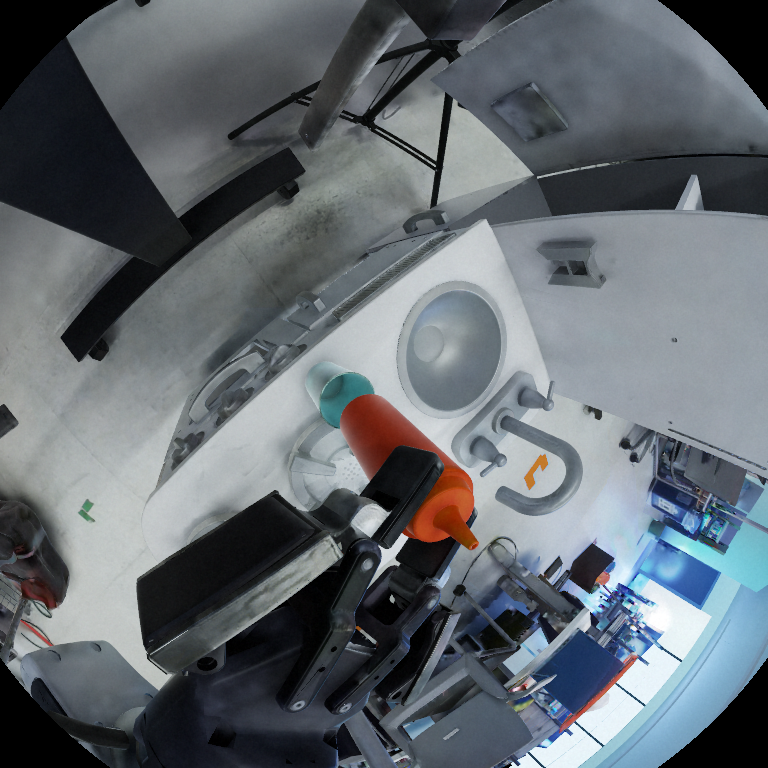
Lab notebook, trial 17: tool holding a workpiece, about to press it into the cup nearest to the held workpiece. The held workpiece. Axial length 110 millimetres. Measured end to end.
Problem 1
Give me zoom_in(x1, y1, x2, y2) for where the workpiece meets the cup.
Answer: zoom_in(230, 310, 580, 660)
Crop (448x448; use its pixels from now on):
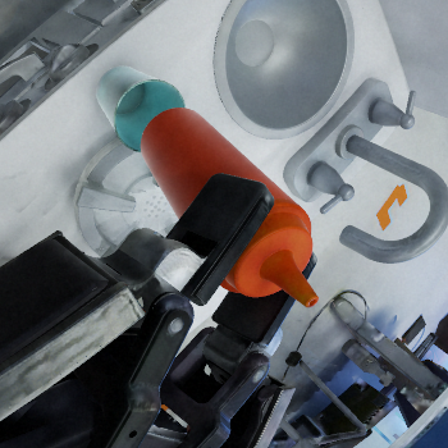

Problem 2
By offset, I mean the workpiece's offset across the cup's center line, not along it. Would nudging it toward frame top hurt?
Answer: Yes

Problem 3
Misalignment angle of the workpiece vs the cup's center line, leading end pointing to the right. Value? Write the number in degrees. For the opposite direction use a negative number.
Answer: 4.3

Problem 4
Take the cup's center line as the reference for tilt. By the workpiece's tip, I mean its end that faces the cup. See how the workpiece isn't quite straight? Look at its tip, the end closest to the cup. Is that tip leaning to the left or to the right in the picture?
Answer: Right

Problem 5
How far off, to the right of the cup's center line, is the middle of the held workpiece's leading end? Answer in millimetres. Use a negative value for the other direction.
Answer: -10

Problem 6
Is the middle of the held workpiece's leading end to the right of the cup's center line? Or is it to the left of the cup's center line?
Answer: left

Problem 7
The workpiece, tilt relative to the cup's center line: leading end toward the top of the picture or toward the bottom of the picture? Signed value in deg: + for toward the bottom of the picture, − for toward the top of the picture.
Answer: -3.1

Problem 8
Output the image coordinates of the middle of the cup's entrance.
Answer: (151, 117)

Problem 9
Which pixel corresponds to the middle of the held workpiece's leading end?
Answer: (175, 140)

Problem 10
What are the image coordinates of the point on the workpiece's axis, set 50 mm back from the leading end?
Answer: (219, 195)

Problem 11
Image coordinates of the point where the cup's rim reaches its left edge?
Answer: (115, 122)

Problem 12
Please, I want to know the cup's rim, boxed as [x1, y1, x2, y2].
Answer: [115, 81, 184, 151]

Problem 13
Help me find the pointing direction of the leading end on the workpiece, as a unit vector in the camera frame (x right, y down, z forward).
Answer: [-0.37, -0.31, 0.88]

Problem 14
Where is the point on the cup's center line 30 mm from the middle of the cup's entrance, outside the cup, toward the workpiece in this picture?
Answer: (169, 133)

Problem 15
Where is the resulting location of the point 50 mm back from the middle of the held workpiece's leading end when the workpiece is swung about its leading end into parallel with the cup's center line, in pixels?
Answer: (228, 187)

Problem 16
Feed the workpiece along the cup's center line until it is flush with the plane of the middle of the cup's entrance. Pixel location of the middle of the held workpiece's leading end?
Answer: (135, 105)

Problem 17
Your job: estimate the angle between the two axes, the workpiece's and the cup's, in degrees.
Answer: 5.3°
